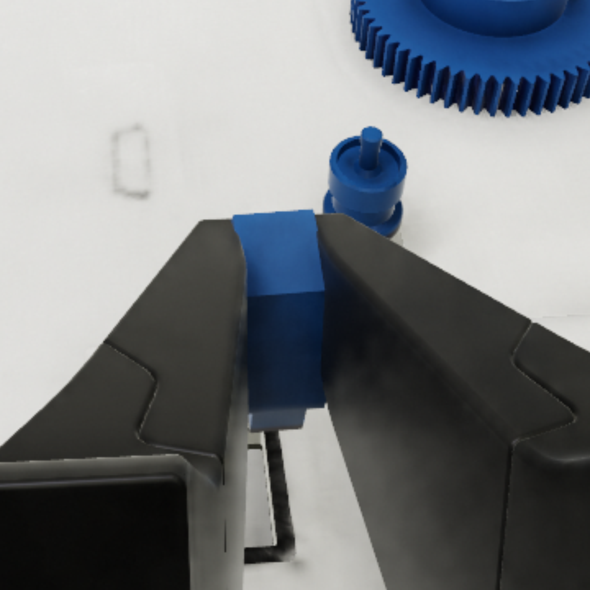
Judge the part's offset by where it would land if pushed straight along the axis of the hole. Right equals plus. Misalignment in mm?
2.7 mm

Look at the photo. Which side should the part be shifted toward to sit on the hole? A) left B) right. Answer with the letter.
A

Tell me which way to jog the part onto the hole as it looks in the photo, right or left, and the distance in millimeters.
Left, 2.7 millimeters

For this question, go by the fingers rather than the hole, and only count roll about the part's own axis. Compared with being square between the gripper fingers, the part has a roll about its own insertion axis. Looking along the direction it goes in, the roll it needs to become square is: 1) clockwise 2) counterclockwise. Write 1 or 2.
1

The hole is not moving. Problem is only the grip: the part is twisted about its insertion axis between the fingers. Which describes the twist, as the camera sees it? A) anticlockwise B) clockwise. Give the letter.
A

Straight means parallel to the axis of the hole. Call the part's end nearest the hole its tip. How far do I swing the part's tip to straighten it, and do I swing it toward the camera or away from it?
7°, toward the camera

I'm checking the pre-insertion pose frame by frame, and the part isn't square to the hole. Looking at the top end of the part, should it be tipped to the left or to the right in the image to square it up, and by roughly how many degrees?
To the left, about 2°

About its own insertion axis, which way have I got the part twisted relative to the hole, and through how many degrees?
Counterclockwise, through 2 degrees.
